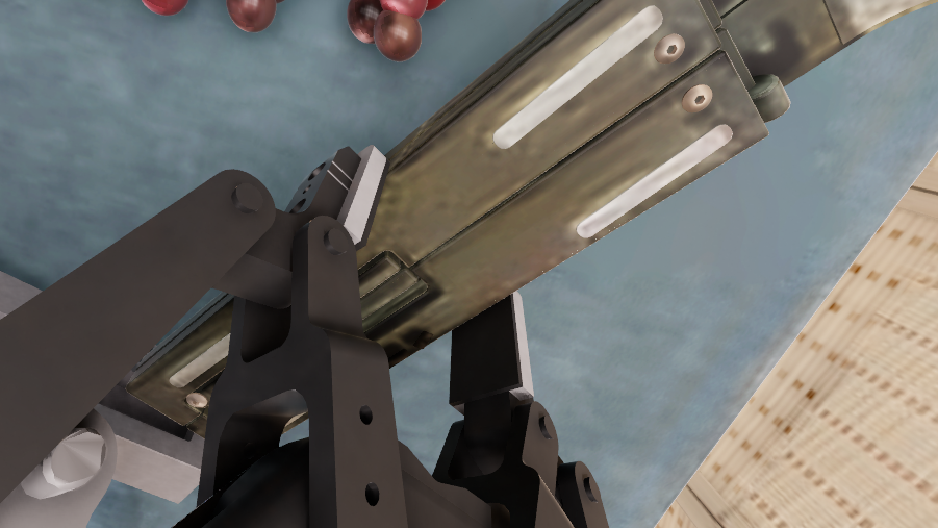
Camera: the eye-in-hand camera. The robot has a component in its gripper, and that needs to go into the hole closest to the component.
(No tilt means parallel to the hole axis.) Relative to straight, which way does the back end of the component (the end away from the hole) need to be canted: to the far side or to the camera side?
Camera side
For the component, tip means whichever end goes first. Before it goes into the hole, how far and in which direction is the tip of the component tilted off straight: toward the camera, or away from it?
3° toward the camera
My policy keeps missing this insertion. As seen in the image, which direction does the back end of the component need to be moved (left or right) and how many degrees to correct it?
Left, 9 degrees
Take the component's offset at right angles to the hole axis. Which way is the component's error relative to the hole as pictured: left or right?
Right
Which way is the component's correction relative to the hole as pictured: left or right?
Left
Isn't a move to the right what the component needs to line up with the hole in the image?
No
